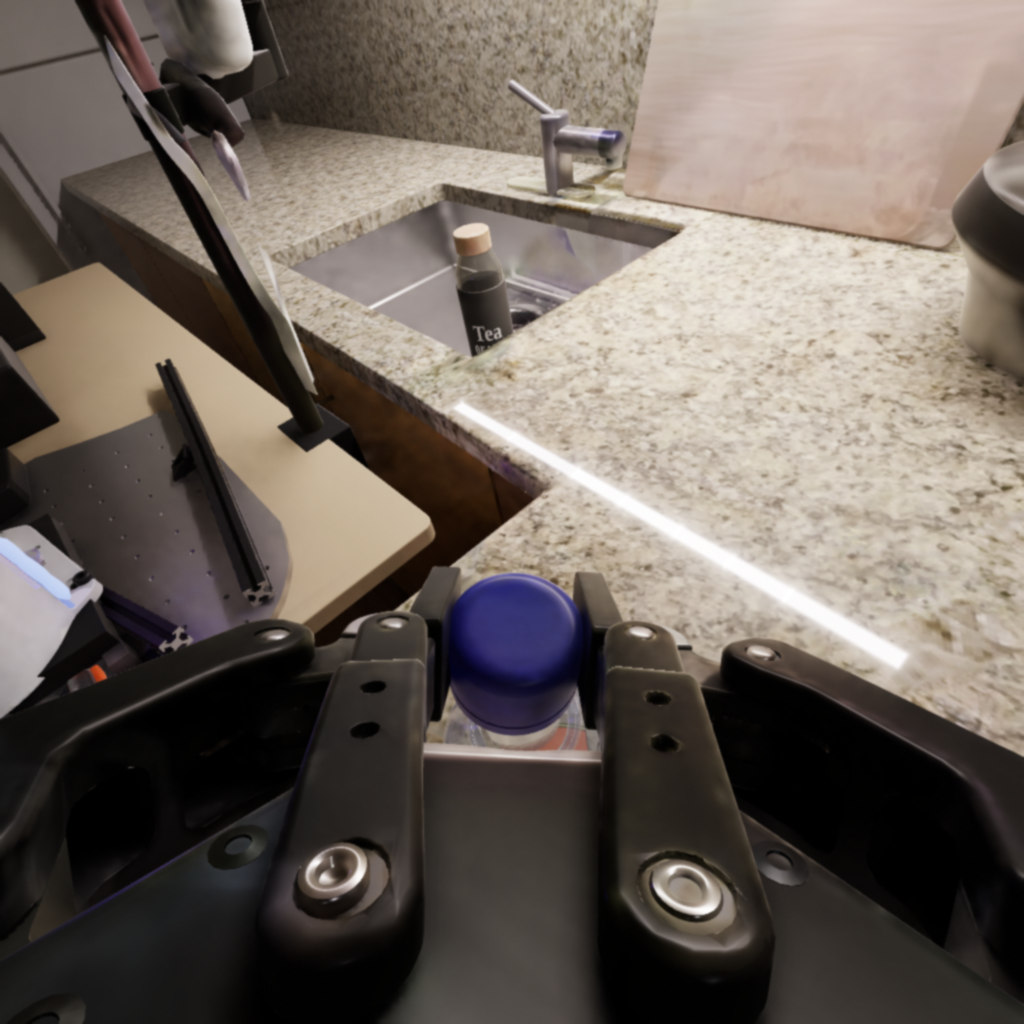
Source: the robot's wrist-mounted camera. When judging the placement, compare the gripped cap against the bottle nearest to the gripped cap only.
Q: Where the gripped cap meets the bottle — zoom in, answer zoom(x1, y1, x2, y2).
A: zoom(390, 570, 650, 830)
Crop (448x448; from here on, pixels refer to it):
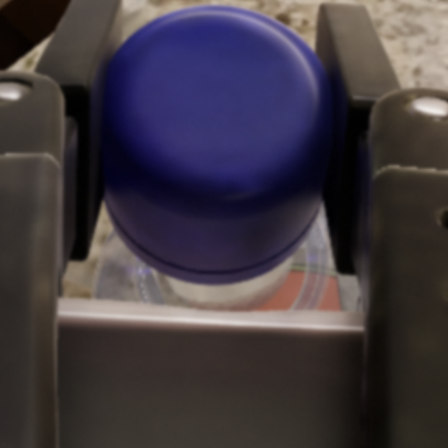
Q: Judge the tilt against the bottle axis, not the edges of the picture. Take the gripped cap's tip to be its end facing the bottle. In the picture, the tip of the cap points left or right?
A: left
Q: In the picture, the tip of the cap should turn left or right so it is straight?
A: right
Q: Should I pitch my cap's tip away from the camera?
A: No.
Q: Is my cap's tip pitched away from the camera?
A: Yes.
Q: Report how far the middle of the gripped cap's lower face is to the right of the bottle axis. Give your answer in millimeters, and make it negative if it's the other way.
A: +1.2
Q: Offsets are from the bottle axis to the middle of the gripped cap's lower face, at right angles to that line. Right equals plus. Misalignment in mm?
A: 1.2 mm
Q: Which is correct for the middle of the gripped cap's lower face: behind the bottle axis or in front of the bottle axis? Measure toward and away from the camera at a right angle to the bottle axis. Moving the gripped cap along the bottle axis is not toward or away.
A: In front
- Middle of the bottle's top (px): [213, 206]
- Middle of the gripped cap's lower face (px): [212, 175]
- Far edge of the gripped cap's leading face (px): [184, 83]
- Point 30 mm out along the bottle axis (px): [180, 101]
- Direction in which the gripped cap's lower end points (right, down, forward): [-0.02, 0.68, 0.73]
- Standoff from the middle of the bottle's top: 13.8 mm
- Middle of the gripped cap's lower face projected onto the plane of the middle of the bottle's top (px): [225, 219]
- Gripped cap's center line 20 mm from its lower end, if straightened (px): [189, 99]
